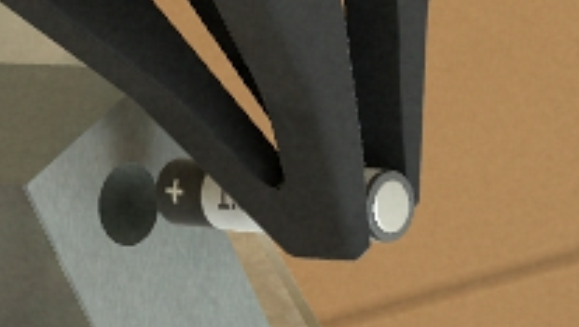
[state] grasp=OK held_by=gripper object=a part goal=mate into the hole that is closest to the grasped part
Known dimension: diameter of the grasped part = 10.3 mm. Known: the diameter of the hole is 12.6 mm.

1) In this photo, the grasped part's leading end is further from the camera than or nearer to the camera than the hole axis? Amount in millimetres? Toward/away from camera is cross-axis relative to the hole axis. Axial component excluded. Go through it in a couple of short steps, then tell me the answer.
Leading end at [172, 190], hole at [128, 204]
Gap along the axis ≈ 10.0 mm
Pushed straight in, it lands at [125, 187]
Its miss has a component of 4.2 px nearer to the camera
Scale that way ≈ 4.82 px/mm
Offset = 4.2 / 4.82 = 0.9 mm
Final answer: nearer, 0.9 mm

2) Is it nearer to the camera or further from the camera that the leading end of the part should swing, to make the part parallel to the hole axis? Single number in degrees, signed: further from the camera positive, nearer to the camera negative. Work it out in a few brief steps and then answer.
Leading end at [172, 190]
30 mm back along its center line: [319, 201]
If it were straight, that would be at [317, 200]
The difference has a component of 2.3 px further from the camera
At about 4.83 px/mm, that's 2.3 / 4.83 = 0.5 mm
Its back end leans asin(0.5 / 30) = 1° that way, so its leading end points nearer to the camera
Final answer: +1

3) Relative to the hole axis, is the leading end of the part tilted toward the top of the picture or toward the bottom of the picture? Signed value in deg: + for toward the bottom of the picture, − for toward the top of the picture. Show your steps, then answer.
Leading end at [172, 190]
30 mm back along its center line: [319, 201]
If it were straight, that would be at [317, 200]
The difference has a component of 0.9 px toward the bottom of the picture
At about 6.95 px/mm, that's 0.9 / 6.95 = 0.1 mm
Its back end leans asin(0.1 / 30) = 0° that way
Final answer: 0

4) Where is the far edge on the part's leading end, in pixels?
[195, 192]

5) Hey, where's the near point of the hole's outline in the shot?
[98, 202]

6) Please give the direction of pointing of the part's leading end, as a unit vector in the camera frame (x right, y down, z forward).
[-0.70, -0.08, 0.71]
